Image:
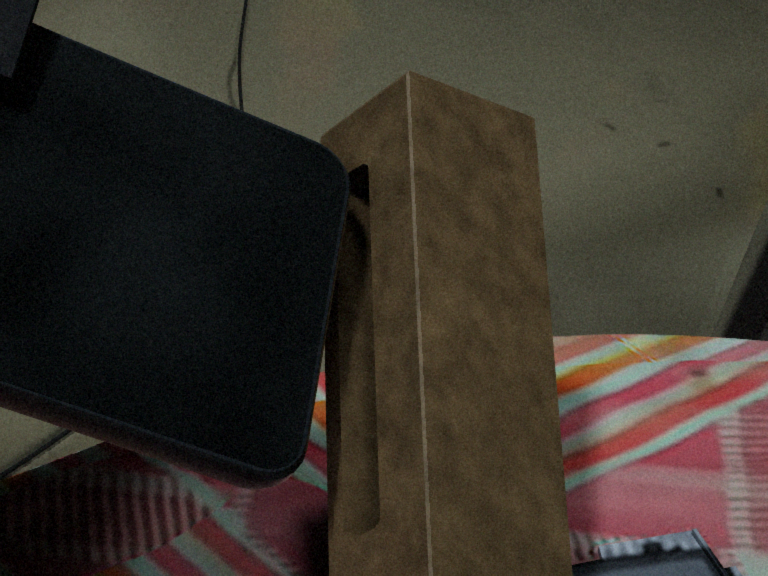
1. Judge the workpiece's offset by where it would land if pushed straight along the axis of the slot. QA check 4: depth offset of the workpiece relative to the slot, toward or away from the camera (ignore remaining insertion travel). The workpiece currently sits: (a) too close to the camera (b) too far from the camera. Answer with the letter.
a
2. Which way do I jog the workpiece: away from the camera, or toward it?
away
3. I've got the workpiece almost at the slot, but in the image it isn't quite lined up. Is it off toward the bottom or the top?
top
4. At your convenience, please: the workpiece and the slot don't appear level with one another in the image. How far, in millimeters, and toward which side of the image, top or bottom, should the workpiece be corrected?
Toward the bottom, 2.4 mm
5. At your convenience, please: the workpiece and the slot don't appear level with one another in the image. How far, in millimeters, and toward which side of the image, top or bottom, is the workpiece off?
Toward the top, 2.4 mm
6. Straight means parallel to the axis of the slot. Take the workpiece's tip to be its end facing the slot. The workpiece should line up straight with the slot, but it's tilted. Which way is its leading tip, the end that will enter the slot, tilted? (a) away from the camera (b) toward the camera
b
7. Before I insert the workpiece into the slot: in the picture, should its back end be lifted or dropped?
Dropped
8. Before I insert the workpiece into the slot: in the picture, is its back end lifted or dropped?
Lifted
